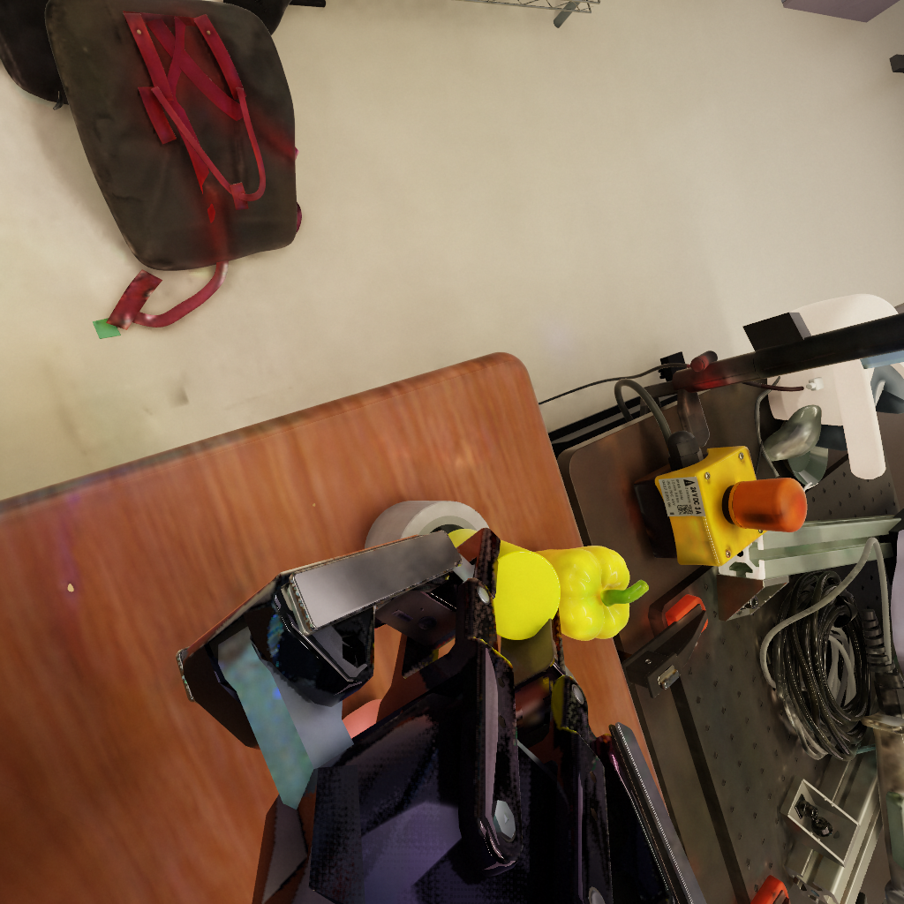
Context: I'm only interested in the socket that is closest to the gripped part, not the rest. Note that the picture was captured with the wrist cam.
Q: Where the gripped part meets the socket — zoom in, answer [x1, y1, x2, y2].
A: [390, 440, 630, 680]
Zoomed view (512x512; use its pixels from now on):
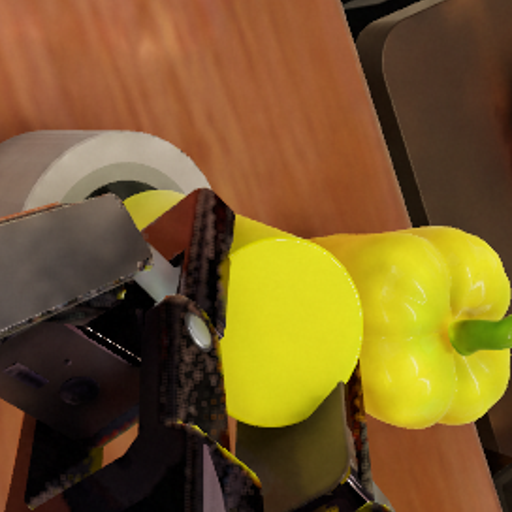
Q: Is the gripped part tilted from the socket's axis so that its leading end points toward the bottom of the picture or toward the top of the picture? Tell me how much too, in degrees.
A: Up, 6°
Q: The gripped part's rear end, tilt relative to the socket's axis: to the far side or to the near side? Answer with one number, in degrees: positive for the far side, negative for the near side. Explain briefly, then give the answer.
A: Leading end at (157, 261)
50 mm back along its center line: (257, 318)
If it were straight, that would be at (314, 293)
The difference has a component of 47.0 px to the near side
At about 4.85 px/mm, that's 47.0 / 4.85 = 9.7 mm
Its rear end leans asin(9.7 / 50) = 11° that way, so its leading end points to the far side
Answer: -11
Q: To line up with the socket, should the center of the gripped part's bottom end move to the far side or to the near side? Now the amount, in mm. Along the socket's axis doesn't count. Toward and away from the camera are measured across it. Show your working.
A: Leading end at (157, 261), socket at (126, 253)
Gap along the axis ≈ 7.6 mm
Pushed straight in, it lands at (138, 257)
Its miss has a component of 13.1 px to the far side
Scale that way ≈ 4.09 px/mm
Offset = 13.1 / 4.09 = 3.2 mm
Answer: Near side, 3.2 mm
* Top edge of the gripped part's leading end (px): (173, 190)
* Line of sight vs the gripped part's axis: 22°
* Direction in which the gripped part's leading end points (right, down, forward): [-0.30, 0.02, 0.95]
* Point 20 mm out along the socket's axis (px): (177, 263)
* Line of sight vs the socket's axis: 30°
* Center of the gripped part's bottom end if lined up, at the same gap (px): (144, 257)
